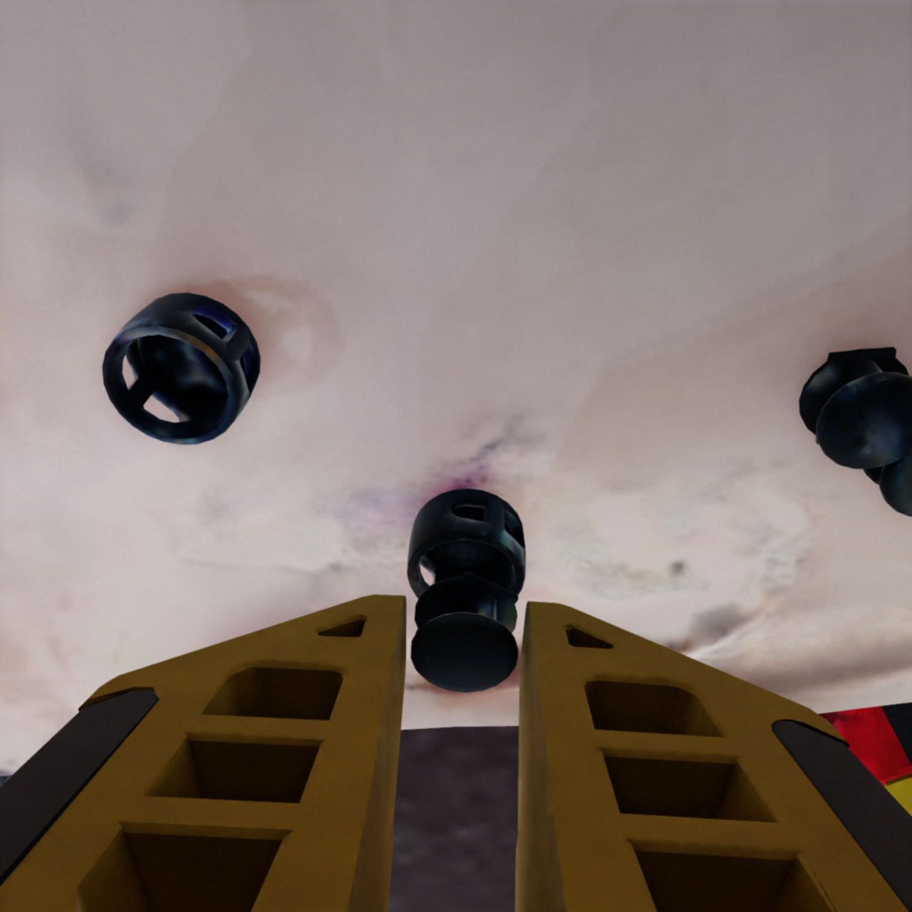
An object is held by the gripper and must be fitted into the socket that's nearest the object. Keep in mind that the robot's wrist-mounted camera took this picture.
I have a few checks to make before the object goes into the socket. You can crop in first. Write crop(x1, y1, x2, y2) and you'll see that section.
crop(380, 510, 570, 700)
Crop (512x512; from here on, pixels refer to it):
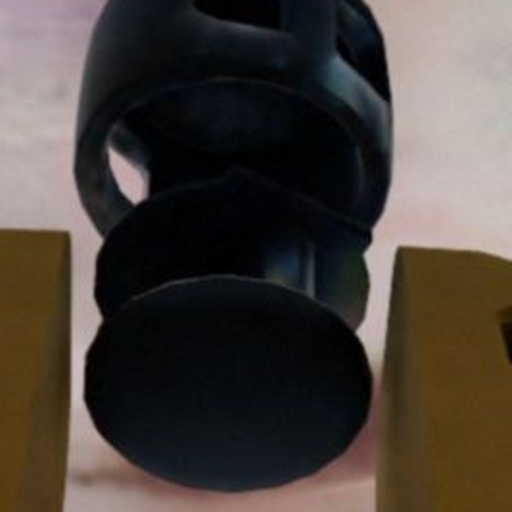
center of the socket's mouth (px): (231, 185)
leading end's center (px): (231, 276)
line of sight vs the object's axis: 46°
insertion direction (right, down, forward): [0.05, -0.55, 0.83]
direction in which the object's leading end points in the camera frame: [0.04, -0.57, 0.82]
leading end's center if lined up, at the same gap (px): (226, 276)
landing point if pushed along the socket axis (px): (236, 185)
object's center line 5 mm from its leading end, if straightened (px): (227, 356)
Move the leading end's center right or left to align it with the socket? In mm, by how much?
0.2 mm left
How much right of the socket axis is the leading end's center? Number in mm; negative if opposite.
0.2
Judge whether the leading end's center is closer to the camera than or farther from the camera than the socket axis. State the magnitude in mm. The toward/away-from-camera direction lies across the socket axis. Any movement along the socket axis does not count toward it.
0.0 mm
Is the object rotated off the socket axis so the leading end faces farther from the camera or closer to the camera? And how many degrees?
1° closer
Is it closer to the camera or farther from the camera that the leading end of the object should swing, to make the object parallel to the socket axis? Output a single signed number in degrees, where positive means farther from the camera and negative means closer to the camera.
1
